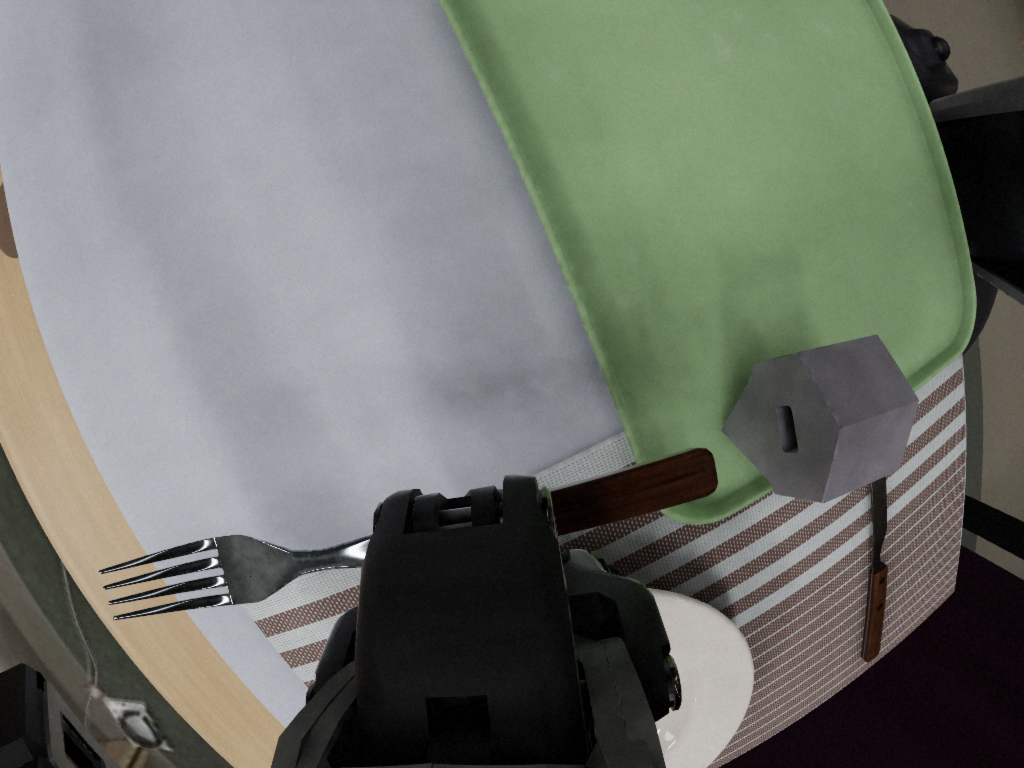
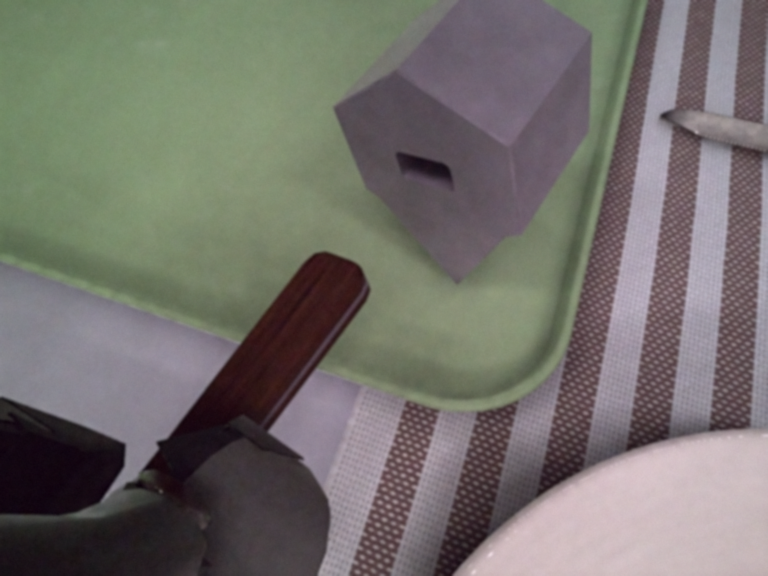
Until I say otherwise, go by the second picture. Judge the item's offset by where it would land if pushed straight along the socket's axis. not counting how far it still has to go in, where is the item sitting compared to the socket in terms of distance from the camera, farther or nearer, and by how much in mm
nearer, 7.9 mm

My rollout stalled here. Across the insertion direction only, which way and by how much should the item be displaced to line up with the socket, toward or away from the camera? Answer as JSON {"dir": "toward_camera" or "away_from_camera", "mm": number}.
{"dir": "away_from_camera", "mm": 7.9}
